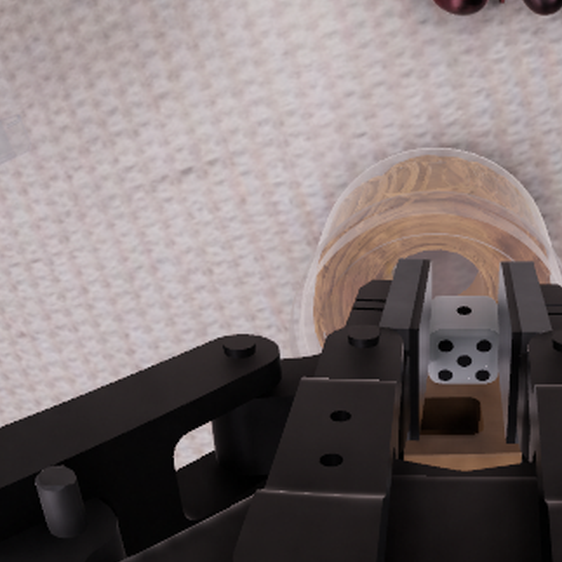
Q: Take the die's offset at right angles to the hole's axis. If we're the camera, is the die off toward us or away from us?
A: away from us
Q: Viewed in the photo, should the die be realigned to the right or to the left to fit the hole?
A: Left
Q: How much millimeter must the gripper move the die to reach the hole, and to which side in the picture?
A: 3.5 mm to the left
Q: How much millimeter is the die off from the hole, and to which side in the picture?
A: 3.5 mm to the right
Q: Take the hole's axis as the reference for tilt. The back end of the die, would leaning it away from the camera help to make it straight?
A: Yes
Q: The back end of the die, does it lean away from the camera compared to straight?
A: No
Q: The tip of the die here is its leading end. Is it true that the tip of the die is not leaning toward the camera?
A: Yes
